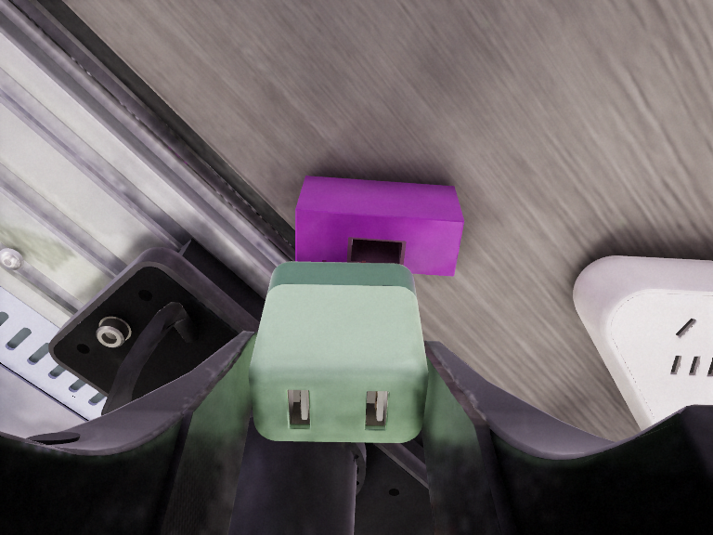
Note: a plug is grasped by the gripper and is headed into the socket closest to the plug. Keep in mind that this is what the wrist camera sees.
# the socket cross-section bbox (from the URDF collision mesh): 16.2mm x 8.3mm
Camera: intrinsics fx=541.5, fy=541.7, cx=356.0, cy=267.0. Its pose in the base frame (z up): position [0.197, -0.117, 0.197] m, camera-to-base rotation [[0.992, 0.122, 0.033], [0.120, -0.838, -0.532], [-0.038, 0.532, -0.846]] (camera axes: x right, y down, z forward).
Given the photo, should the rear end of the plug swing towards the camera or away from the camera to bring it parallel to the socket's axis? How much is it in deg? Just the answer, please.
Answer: towards, 1 deg

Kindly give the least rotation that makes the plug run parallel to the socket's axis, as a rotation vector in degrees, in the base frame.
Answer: [0, -2, 0]

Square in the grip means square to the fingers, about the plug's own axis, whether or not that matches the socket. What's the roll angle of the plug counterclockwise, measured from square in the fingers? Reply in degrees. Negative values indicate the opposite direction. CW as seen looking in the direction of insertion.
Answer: 0

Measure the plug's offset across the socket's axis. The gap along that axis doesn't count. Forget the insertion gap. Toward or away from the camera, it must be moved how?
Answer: Toward the camera

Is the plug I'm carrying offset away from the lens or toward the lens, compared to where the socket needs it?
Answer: It's offset away from the lens.

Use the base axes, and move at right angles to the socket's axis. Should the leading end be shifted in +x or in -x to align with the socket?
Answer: +x

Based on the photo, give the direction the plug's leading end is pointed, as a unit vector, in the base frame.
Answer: [-0.04, 0.01, -1.00]

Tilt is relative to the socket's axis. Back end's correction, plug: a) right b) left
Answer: b

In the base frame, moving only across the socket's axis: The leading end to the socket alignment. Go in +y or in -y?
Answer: +y

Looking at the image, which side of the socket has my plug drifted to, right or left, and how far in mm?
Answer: Left, 10.2 mm

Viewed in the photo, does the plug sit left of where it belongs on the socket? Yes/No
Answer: Yes
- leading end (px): [343, 267]
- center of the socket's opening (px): [376, 251]
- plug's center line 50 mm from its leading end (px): [339, 376]
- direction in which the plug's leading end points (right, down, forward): [0.00, -0.54, 0.84]
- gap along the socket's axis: 2.1 mm
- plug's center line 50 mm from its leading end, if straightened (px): [332, 374]
